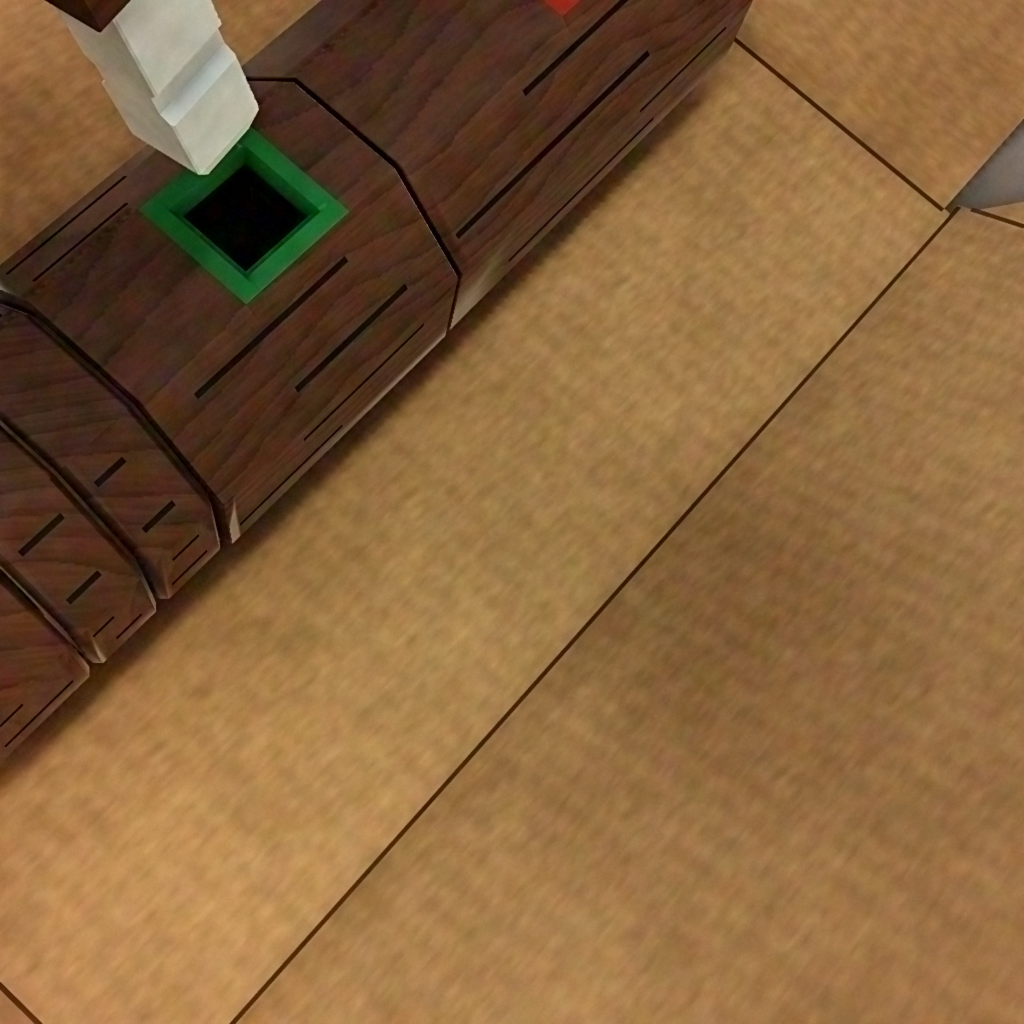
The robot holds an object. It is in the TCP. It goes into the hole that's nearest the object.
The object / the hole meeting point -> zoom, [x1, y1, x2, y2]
[10, 0, 400, 390]
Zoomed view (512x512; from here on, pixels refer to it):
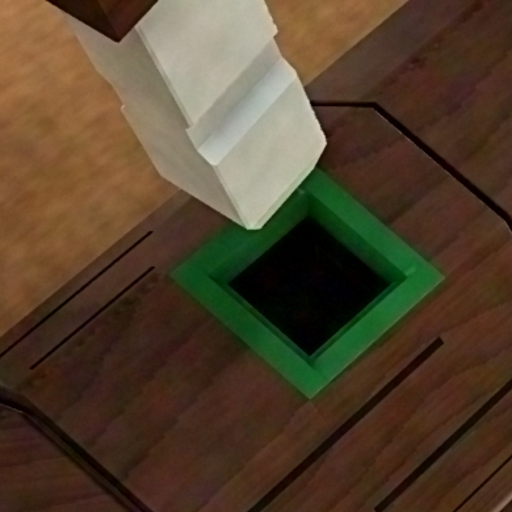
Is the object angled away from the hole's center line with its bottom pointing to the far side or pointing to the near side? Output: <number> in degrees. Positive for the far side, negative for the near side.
-4.1
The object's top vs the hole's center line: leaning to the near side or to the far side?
Far side
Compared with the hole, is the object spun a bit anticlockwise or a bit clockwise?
anticlockwise
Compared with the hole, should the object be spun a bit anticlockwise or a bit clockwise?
clockwise
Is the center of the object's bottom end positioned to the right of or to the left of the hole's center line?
Left
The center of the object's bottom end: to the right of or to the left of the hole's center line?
Left
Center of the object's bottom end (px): [254, 179]
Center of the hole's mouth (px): [308, 276]
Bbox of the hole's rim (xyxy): [214, 197, 400, 358]
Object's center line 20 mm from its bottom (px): [183, 42]
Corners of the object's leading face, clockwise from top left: [249, 121], [324, 166], [259, 239], [184, 193]
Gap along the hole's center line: 18.3 mm
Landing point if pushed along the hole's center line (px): [266, 275]
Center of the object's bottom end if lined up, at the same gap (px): [300, 181]
